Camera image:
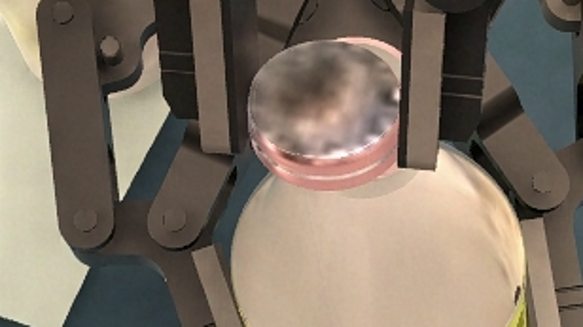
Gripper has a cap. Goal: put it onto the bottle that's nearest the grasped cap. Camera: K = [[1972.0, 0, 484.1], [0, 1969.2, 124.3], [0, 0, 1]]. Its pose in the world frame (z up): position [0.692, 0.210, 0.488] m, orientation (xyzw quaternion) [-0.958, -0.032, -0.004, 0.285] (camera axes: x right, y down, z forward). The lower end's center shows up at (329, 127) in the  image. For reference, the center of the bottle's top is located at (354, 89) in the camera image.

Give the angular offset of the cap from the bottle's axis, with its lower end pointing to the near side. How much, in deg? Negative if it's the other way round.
+4
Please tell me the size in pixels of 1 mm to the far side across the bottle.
4.4
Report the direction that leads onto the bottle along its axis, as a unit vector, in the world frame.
[0.00, 0.00, -1.00]
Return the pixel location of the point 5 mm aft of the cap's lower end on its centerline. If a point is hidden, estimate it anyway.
(328, 110)
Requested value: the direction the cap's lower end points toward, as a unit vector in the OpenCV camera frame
[-0.04, 0.60, 0.80]
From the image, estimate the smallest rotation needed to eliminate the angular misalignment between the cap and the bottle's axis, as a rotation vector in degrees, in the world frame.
[4, 0, 0]
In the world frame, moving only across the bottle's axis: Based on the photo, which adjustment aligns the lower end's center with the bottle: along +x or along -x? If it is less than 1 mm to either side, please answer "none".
+x
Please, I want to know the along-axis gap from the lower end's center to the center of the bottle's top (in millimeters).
10.6 mm
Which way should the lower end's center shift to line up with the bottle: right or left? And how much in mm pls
right, 5.0 mm
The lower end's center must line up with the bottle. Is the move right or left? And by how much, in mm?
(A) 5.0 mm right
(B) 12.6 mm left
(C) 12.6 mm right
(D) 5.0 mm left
A
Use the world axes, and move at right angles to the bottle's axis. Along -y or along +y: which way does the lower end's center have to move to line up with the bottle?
+y
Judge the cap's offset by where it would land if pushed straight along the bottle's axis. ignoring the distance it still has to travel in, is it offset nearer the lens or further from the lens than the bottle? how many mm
nearer the lens, 14.9 mm
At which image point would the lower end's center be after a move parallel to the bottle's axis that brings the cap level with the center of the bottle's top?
(331, 158)
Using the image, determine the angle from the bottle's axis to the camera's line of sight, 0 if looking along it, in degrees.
34°
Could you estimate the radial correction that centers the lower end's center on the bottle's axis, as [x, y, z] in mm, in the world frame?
[2.7, 15.5, 0.0]
